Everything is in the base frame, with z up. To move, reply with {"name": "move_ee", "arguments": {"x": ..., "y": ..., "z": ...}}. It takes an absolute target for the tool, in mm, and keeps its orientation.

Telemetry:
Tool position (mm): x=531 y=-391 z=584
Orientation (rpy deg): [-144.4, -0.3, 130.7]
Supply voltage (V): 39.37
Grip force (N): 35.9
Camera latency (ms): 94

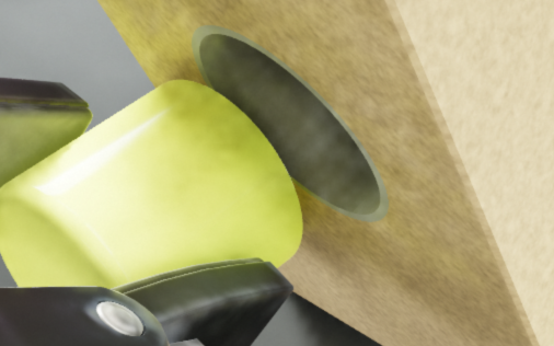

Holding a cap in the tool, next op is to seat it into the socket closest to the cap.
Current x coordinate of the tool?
531
